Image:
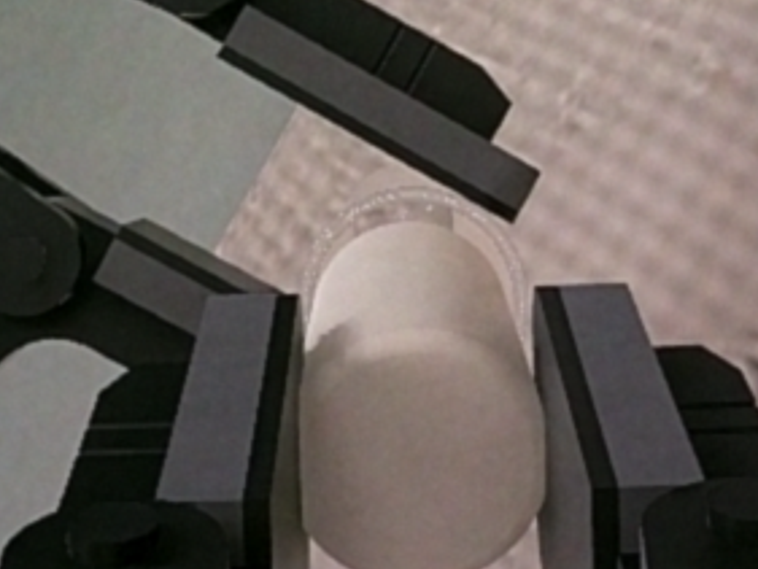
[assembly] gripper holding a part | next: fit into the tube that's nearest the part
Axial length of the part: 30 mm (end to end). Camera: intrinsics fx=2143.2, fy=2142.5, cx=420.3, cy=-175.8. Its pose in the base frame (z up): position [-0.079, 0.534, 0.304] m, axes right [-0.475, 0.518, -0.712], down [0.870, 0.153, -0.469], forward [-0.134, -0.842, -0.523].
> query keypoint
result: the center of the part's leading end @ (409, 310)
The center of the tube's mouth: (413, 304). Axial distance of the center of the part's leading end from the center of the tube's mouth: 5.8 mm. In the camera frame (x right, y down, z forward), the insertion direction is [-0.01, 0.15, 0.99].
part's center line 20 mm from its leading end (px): (414, 407)
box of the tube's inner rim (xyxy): [312, 203, 513, 408]
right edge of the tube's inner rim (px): (515, 304)
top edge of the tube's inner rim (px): (413, 201)
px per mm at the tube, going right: 11.4
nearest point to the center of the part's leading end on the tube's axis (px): (414, 309)
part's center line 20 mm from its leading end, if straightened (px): (411, 330)
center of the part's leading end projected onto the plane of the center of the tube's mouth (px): (409, 305)
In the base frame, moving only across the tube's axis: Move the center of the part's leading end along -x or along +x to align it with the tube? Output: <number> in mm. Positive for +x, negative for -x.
-0.2
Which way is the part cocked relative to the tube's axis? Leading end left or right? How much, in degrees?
0.8 degrees left
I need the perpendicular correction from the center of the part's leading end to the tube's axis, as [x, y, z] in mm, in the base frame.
[-0.2, 0.2, -0.3]
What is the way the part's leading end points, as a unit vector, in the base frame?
[-0.25, -0.87, -0.43]
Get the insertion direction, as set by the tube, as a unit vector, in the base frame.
[0.00, -0.82, -0.58]
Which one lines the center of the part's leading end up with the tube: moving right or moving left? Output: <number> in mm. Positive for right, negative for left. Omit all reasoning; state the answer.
0.4
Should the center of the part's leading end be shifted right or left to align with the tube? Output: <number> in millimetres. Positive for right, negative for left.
0.4
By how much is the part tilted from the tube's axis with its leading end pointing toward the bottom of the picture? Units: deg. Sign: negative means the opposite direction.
-16.6
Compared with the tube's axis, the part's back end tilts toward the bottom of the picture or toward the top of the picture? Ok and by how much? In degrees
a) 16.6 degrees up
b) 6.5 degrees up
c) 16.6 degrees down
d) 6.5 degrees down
c
